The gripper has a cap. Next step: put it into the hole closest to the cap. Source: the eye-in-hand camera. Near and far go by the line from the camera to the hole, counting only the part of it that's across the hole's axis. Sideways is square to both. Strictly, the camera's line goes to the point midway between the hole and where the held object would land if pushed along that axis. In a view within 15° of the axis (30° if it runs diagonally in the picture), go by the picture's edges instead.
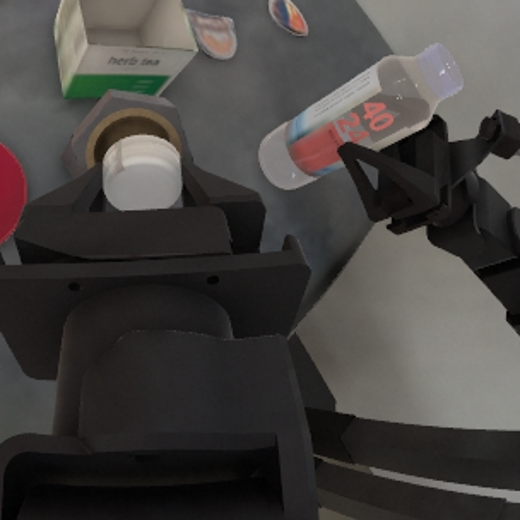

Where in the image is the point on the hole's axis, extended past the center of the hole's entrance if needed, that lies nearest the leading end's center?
[136, 161]

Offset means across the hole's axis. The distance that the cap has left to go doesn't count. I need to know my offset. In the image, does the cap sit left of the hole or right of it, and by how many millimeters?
Right of it, 2.2 mm

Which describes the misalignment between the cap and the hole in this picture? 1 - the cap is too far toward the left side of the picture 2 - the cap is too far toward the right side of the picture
2

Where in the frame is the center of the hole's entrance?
[134, 155]

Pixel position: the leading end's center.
[142, 164]

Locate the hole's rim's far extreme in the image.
[148, 190]

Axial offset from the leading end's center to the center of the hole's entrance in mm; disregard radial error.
Unclear at this size: about 0 to 16 mm. A closer look would help.

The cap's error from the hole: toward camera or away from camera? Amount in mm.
Away from camera, 2.6 mm.

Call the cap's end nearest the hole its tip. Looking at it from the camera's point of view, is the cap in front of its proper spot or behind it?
behind

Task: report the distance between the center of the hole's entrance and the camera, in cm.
22.7 cm

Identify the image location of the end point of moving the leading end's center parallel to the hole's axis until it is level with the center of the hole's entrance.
[139, 158]

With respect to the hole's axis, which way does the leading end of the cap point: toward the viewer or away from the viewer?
toward

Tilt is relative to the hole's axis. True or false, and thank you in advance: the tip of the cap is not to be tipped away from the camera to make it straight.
False

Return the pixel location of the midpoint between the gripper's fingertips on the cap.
[142, 171]

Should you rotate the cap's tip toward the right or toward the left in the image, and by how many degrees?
Toward the left, 13°

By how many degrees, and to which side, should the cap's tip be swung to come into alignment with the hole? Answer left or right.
13 degrees, left

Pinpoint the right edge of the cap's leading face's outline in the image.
[180, 155]
